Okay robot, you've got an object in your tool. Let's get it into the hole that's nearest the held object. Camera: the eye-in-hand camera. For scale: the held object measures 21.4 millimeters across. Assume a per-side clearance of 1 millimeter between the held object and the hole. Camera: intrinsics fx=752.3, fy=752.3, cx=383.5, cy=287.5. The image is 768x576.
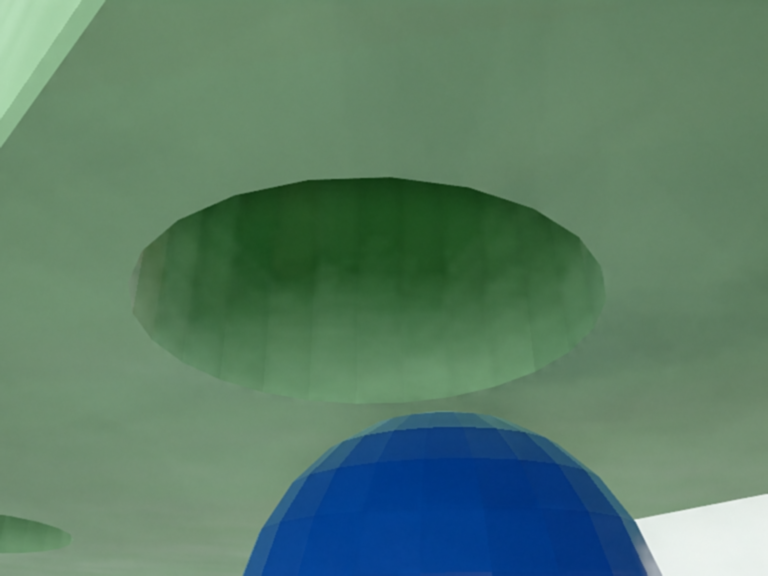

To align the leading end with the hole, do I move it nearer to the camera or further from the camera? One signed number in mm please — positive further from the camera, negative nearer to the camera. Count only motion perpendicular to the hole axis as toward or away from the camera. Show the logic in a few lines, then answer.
Leading end at [440, 418], hole at [368, 320]
Gap along the axis ≈ 3.2 mm
Pushed straight in, it lands at [438, 364]
Its miss has a component of 45.6 px further from the camera
Scale that way ≈ 7.92 px/mm
Offset = 45.6 / 7.92 = 5.8 mm
Answer: -5.8

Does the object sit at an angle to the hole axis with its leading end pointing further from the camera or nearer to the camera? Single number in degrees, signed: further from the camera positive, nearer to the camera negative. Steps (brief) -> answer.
If it were straight, the object would be seen about 70° from end-on
It's seen about 76° from end-on
Its rear end leans 76 - 70 = 6° further from the camera, so its leading end points nearer to the camera
Answer: -6

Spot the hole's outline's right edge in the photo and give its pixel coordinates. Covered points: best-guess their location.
[601, 315]

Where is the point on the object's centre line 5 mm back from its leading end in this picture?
[444, 511]

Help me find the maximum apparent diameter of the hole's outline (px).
479 px

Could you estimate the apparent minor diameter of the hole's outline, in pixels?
226 px

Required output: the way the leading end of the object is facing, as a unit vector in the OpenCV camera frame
[-0.01, -0.91, 0.41]
